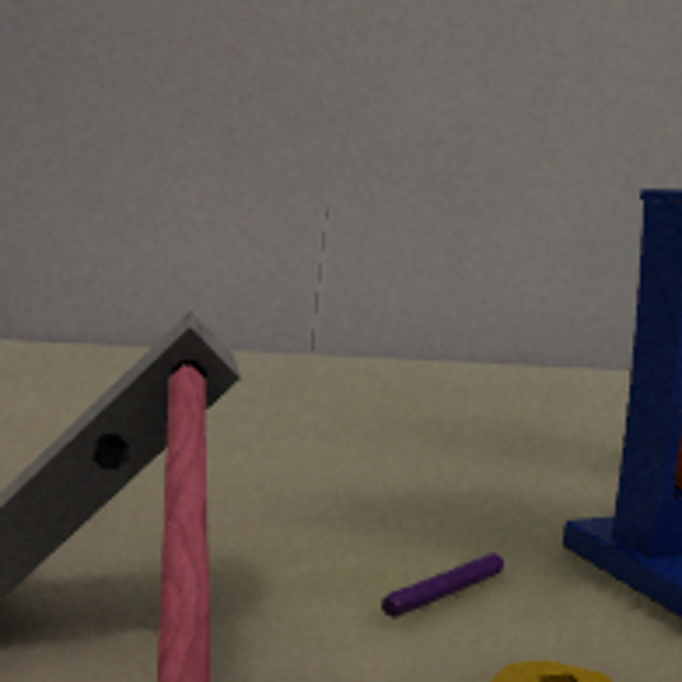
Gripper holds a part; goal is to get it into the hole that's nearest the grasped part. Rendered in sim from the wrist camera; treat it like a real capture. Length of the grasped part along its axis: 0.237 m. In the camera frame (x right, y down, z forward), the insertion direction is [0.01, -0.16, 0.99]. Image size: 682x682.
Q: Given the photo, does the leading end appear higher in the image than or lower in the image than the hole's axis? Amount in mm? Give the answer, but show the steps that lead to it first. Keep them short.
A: Leading end at (186, 370), hole at (188, 378)
Gap along the axis ≈ 1.1 mm
Pushed straight in, it lands at (187, 370)
Its miss has a component of 8.3 px toward the top of the picture
Scale that way ≈ 3.75 px/mm
Offset = 8.3 / 3.75 = 2.2 mm
Answer: Higher, 2.2 mm

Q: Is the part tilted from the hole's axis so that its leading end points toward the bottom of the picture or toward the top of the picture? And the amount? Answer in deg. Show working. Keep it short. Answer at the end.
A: Leading end at (186, 370)
50 mm back along its center line: (185, 480)
If it were straight, that would be at (184, 408)
The difference has a component of 75.4 px toward the bottom of the picture
At about 4.51 px/mm, that's 75.4 / 4.51 = 16.7 mm
Its tail end leans asin(16.7 / 50) = 20° that way, so its leading end points toward the top of the picture
Answer: Up, 20 degrees

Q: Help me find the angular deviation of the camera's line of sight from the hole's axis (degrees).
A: 10 degrees

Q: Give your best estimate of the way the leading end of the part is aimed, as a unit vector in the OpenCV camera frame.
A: [0.00, -0.48, 0.88]
